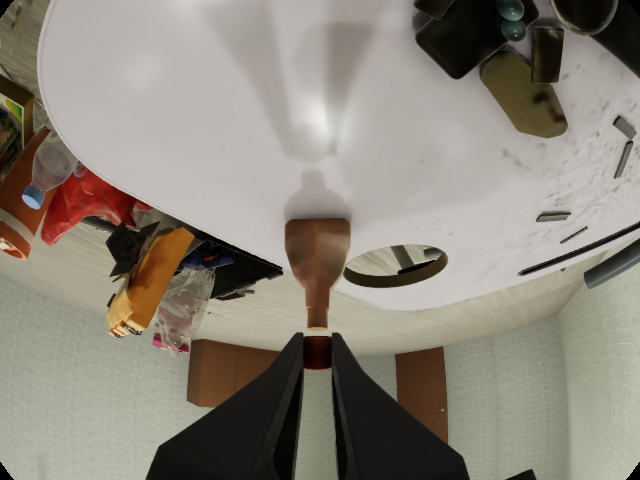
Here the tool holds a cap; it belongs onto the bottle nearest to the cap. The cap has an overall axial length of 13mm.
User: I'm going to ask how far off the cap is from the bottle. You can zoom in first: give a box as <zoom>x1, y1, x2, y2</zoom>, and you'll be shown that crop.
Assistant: <zoom>270, 290, 370, 390</zoom>
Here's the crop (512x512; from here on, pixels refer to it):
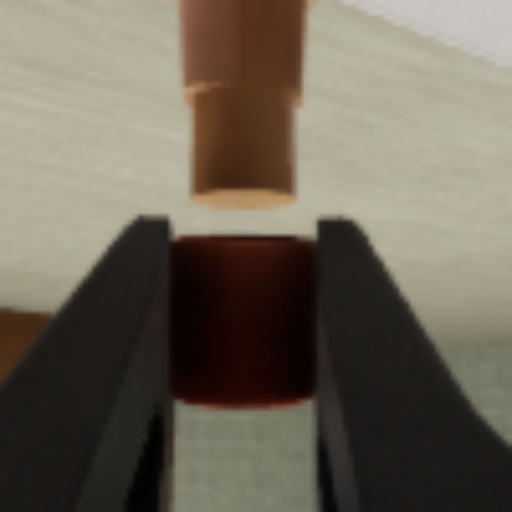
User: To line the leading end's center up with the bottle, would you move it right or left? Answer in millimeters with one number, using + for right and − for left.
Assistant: 0.0
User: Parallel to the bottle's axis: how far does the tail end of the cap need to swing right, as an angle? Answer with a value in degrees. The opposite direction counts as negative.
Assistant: 0
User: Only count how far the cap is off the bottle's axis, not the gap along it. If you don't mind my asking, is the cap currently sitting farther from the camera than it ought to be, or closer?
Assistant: closer
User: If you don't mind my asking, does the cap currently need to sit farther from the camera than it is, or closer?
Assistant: farther
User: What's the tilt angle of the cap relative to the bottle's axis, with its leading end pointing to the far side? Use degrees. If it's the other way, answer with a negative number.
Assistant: -12
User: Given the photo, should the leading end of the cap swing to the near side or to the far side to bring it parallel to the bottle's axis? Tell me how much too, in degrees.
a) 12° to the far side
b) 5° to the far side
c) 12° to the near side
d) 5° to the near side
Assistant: a
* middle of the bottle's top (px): (243, 200)
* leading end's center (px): (243, 237)
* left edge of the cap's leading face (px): (164, 236)
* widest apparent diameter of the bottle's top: 106 px
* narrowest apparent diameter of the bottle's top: 19 px
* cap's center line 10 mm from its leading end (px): (243, 359)
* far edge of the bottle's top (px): (243, 209)
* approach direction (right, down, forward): [0.00, -0.87, 0.49]
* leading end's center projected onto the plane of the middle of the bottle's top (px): (244, 178)
